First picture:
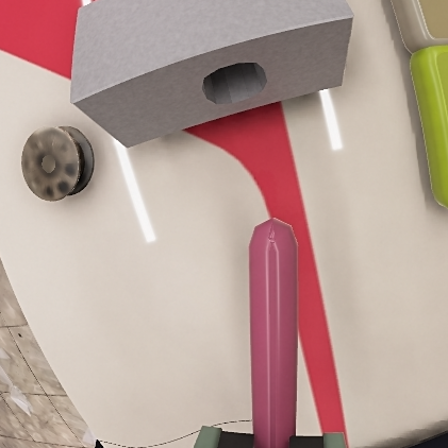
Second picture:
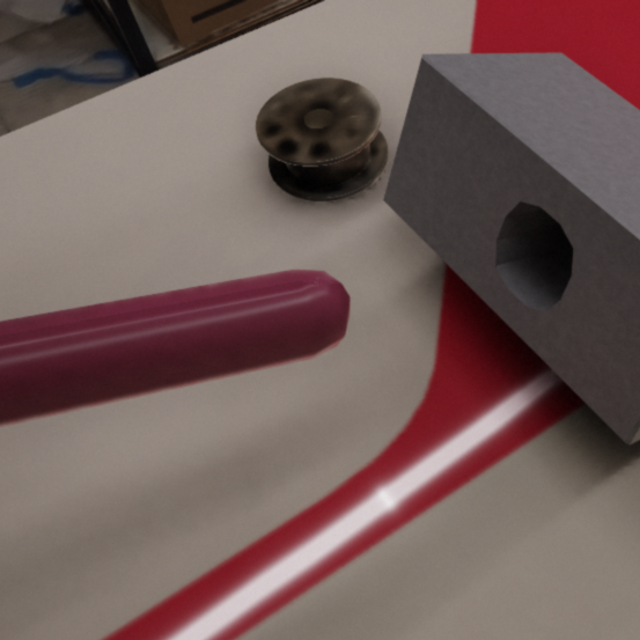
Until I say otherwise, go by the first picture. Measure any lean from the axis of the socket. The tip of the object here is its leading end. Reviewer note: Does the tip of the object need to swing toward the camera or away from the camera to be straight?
The tip needs to swing 13° away from the camera.
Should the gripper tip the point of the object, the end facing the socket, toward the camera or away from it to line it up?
Away from it
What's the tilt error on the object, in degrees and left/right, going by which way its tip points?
14° right
